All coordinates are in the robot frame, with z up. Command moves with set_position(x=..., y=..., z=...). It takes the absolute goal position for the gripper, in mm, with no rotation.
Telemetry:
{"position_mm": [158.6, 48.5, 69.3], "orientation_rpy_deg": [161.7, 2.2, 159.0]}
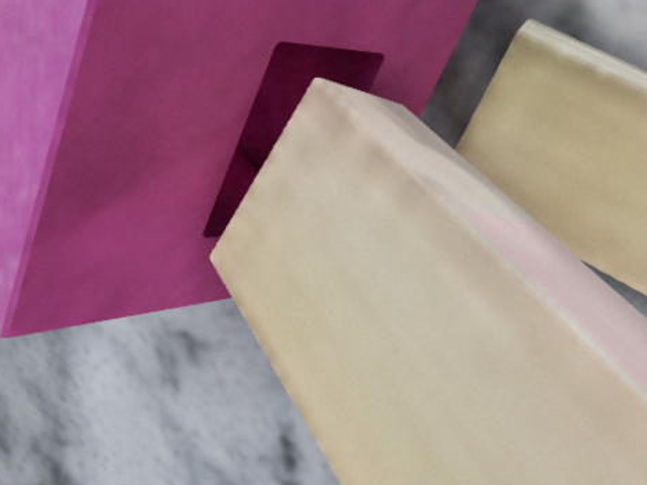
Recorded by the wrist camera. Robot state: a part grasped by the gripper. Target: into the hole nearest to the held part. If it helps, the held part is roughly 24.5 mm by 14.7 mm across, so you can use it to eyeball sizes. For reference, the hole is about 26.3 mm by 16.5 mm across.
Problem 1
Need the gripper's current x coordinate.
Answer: 158.6
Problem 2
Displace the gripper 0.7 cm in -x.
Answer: set_position(x=151.6, y=48.5, z=69.3)
